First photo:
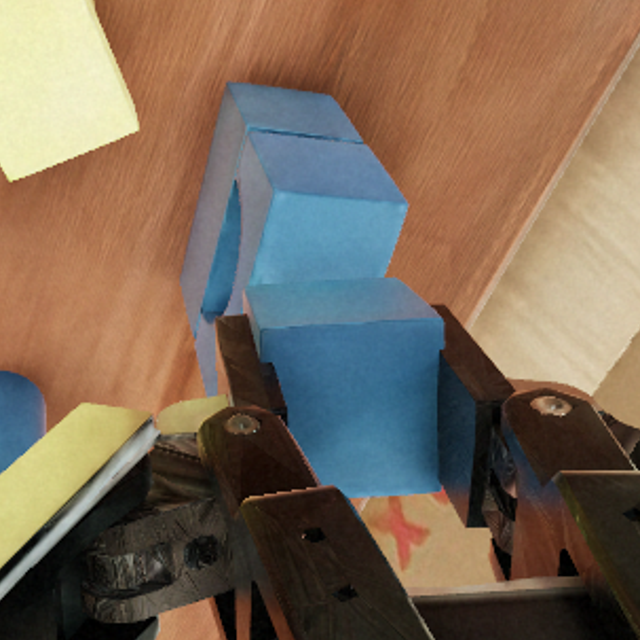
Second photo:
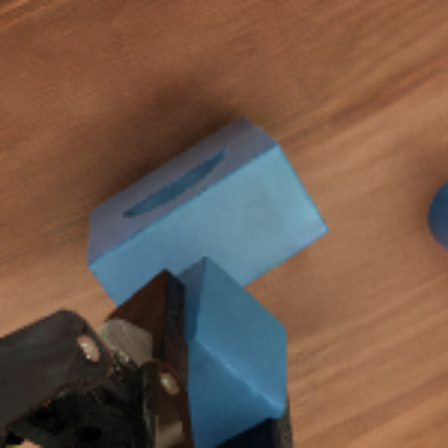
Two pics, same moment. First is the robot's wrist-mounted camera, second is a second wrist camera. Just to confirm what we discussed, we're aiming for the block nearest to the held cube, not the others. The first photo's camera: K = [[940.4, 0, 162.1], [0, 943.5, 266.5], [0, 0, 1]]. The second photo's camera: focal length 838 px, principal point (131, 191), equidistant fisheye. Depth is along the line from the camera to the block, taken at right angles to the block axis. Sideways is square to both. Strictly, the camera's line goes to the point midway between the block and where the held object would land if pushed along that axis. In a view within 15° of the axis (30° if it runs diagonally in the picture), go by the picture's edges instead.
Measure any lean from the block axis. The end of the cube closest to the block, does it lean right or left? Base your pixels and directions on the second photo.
It leans right.
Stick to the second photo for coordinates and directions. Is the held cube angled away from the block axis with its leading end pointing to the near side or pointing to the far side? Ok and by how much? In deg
14 deg to the near side
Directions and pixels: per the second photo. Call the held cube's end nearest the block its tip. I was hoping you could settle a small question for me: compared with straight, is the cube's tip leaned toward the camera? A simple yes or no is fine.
Yes
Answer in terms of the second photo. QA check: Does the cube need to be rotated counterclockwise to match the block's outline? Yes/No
No
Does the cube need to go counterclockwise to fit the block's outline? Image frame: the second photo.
No
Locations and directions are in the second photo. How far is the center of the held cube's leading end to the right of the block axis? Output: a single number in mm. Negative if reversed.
-8
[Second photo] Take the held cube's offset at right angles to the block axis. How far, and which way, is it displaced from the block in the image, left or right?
8 mm left
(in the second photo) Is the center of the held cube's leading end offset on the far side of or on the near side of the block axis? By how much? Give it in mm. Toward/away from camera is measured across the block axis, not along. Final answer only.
8 mm to the far side
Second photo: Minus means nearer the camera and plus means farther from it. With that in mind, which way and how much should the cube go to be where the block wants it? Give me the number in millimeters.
-8 mm
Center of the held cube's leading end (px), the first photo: (321, 356)
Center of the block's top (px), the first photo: (305, 320)
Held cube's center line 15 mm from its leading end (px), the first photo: (337, 383)
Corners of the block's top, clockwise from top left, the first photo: (274, 189), (411, 204), (331, 429), (211, 422)
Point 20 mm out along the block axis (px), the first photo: (330, 378)
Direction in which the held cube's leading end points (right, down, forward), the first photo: [-0.02, -0.22, 0.98]
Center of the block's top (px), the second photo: (210, 248)
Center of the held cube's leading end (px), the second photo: (203, 322)
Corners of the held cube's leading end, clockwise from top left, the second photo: (119, 316), (206, 253), (288, 327), (200, 382)
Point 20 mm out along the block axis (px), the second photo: (220, 274)
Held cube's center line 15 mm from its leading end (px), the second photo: (197, 364)
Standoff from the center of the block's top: 26 mm
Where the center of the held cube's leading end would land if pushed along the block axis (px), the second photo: (192, 285)
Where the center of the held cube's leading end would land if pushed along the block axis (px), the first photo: (289, 281)
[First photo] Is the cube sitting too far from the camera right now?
No
